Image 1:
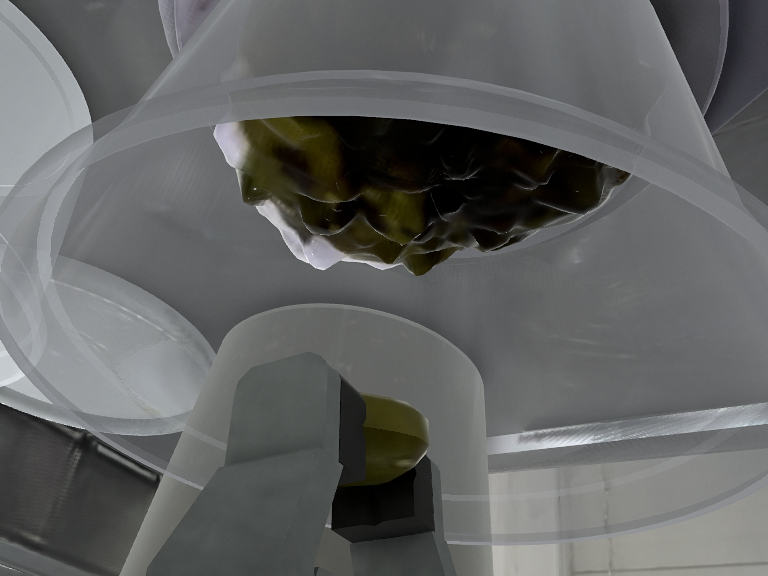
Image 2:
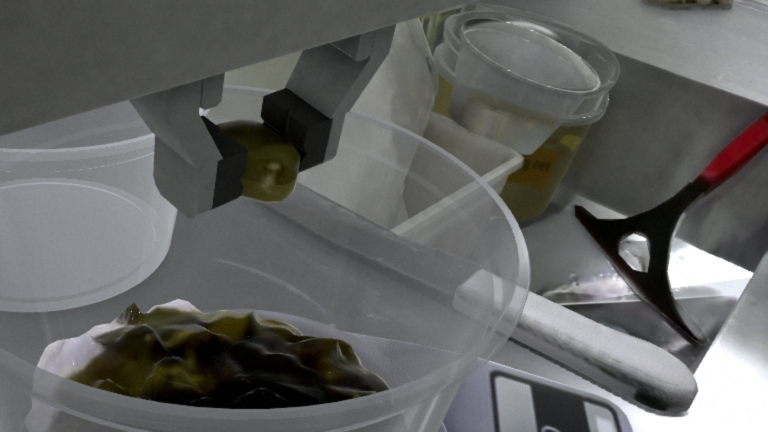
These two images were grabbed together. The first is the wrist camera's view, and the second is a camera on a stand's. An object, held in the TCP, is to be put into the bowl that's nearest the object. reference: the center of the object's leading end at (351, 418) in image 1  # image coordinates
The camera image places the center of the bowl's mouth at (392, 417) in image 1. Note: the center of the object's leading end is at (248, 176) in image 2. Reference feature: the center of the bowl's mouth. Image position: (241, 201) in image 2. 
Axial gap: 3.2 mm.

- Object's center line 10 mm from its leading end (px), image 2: (253, 145)
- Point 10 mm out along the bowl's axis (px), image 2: (244, 167)
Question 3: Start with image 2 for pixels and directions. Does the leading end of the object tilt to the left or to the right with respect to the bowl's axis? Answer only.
Left
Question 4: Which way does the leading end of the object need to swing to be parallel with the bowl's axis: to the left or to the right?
Right
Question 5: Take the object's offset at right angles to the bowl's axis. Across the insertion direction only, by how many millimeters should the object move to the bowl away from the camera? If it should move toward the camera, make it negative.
-8.3 mm
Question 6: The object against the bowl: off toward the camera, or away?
away
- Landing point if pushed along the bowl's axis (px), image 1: (354, 403)
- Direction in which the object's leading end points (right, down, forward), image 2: [-0.21, 0.77, 0.61]
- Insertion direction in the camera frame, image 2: [-0.17, 0.85, 0.51]
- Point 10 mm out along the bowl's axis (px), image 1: (385, 464)
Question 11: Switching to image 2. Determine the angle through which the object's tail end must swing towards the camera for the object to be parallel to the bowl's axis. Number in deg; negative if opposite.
-7
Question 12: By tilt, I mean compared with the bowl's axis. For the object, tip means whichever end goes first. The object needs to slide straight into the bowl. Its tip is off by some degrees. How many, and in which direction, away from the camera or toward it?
7 degrees, away from the camera.
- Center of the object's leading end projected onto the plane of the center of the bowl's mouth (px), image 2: (247, 186)
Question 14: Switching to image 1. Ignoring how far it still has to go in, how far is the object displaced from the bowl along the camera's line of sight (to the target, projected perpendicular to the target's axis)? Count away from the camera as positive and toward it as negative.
-3.2 mm
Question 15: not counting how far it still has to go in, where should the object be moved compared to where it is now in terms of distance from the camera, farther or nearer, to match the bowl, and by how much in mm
farther, 3.2 mm
